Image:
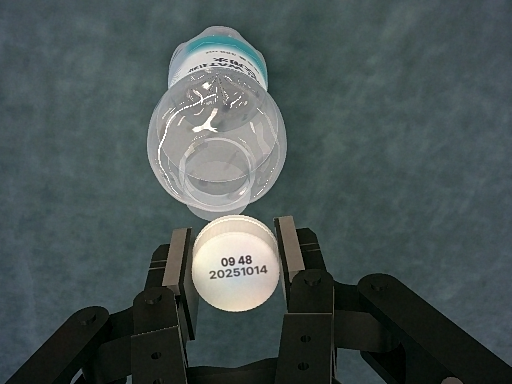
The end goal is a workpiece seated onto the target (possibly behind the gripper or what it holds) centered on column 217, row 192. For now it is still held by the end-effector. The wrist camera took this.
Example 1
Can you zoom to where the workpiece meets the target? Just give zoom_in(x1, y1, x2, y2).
zoom_in(110, 50, 350, 290)
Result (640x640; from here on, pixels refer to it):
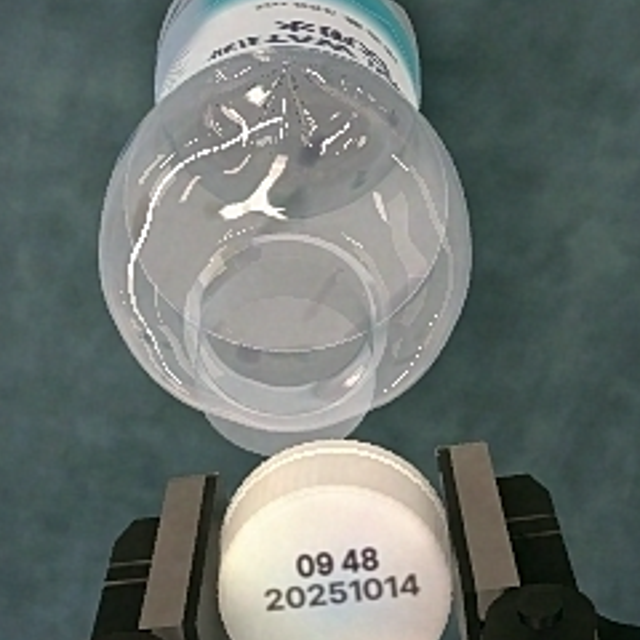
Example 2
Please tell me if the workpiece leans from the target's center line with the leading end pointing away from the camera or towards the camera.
away
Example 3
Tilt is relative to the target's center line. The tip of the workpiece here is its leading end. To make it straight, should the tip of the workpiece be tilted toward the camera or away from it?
The tip should be tilted 10° toward the camera.
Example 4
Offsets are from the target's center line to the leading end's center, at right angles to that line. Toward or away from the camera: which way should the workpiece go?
Toward the camera
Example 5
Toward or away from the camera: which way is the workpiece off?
Away from the camera
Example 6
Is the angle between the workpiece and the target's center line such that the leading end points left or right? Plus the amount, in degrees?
2 degrees right
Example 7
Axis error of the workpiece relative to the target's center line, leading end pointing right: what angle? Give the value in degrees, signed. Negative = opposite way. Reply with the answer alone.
+2
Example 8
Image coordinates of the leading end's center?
(336, 547)
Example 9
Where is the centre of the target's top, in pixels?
(285, 379)
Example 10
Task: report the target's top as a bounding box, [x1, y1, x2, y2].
[194, 296, 375, 457]
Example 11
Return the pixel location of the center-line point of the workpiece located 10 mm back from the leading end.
(335, 580)
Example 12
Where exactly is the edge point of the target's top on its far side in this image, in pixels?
(287, 458)
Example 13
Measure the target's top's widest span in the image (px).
182
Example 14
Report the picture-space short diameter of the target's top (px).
160
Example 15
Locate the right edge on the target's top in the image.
(376, 377)
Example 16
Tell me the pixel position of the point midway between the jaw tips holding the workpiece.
(337, 543)
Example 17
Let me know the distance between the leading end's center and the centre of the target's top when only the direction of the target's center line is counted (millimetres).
18
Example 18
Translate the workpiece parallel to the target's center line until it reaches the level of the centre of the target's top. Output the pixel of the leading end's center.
(332, 477)
